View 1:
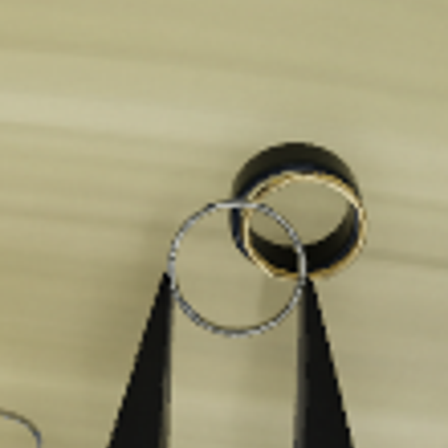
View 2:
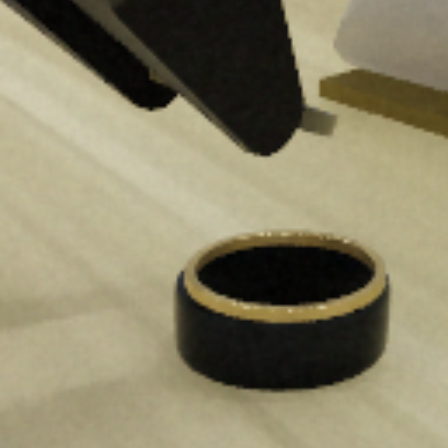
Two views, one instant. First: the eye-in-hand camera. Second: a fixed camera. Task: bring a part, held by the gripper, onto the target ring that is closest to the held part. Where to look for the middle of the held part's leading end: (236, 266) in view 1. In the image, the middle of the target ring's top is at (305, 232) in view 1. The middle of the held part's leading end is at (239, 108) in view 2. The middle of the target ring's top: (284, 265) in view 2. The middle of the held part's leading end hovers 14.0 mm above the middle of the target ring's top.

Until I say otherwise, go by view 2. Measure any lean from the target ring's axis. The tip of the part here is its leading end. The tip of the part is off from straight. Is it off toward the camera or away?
toward
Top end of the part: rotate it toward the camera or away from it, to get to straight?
Toward
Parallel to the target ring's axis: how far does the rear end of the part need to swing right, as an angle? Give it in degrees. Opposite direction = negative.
-19.7
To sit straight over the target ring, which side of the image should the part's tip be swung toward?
Right
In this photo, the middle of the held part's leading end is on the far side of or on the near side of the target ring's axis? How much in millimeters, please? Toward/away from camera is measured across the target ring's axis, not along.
10.7 mm to the far side
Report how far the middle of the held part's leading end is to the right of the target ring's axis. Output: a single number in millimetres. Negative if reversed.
-5.0
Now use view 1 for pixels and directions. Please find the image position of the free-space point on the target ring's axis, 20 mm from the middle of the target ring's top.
(314, 304)
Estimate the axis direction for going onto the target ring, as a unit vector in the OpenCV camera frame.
[0.09, -0.62, 0.78]
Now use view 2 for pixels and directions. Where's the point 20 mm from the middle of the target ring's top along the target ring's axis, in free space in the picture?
(287, 80)
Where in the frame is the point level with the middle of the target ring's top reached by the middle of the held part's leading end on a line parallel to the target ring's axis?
(239, 229)
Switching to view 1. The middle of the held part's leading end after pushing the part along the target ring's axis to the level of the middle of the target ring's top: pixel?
(236, 218)
